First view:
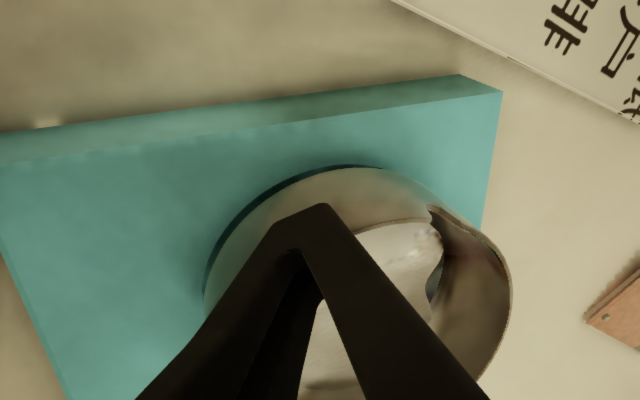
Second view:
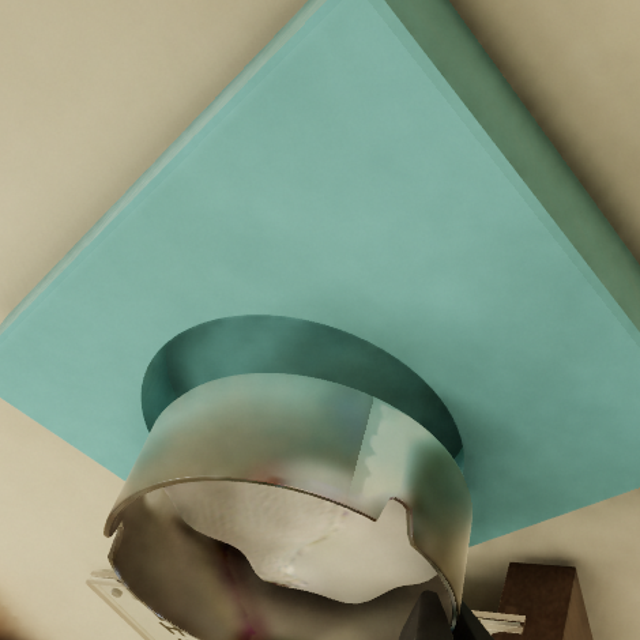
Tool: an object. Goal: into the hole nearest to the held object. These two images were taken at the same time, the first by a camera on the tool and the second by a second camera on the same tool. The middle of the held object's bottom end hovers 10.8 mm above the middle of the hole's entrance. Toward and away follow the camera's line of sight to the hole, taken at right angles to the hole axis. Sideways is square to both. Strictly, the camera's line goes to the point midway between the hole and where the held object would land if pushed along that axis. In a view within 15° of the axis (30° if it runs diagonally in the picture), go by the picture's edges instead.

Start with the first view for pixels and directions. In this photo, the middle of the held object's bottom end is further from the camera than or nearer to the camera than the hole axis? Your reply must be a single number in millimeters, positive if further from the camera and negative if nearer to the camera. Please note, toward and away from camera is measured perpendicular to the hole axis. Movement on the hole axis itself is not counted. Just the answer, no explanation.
-6.0
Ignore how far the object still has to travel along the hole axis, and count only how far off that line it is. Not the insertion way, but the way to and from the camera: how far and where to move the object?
6.0 mm farther from the camera
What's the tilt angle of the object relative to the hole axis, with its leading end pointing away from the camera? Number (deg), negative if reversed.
0
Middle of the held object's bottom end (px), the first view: (337, 285)
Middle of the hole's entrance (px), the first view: (329, 279)
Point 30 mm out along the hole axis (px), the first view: (365, 342)
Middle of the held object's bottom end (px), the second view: (311, 489)
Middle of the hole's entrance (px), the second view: (301, 446)
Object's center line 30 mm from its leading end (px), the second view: (280, 591)
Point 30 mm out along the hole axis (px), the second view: (269, 540)
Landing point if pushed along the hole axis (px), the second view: (321, 457)
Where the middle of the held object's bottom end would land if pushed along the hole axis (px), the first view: (325, 266)
